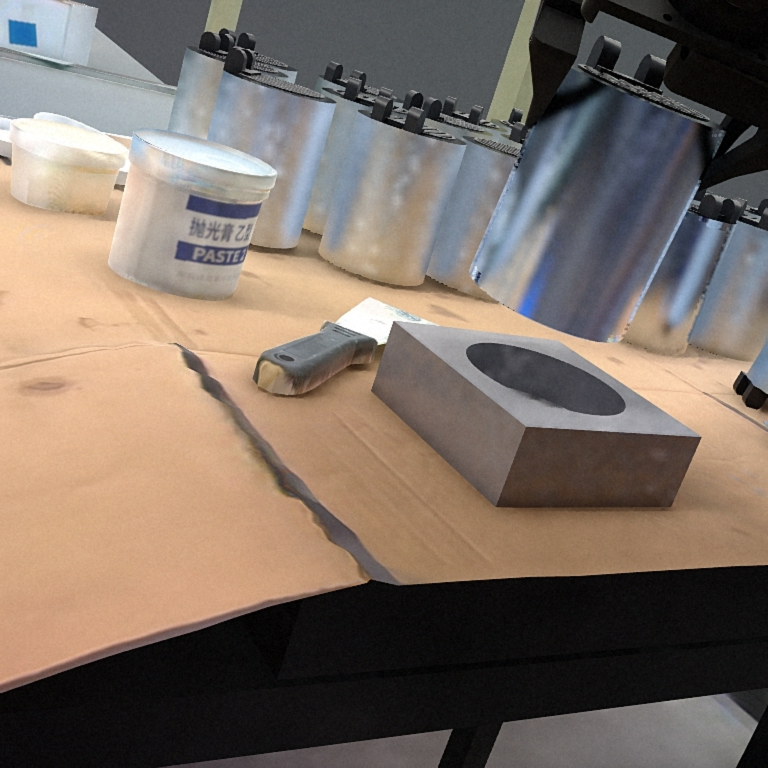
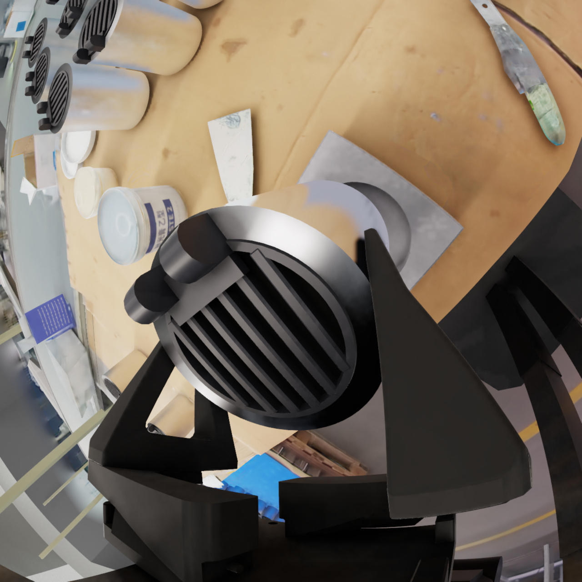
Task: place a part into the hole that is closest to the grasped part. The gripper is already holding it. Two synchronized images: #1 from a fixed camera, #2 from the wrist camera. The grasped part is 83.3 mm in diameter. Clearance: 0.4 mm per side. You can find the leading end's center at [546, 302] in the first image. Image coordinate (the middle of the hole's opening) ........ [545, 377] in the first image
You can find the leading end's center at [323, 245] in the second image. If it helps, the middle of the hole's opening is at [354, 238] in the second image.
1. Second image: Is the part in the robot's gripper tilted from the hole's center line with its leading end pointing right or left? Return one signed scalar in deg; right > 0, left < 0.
-5
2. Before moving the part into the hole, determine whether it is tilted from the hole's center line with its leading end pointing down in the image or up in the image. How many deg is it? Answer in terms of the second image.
1° up
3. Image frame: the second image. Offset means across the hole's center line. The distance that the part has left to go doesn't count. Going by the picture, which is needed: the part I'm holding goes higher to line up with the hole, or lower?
lower
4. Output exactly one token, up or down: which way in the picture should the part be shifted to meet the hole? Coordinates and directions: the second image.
down
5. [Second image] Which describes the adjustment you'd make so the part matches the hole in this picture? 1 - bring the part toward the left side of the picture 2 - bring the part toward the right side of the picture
2
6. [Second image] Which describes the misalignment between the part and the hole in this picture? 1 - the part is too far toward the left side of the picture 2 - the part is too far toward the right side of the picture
1
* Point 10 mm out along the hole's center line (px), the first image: [552, 359]
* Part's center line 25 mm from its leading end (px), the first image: [567, 256]
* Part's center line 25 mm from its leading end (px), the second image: [314, 257]
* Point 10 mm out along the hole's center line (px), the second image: [351, 241]
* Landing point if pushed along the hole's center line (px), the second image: [336, 234]
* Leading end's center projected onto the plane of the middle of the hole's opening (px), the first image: [522, 365]
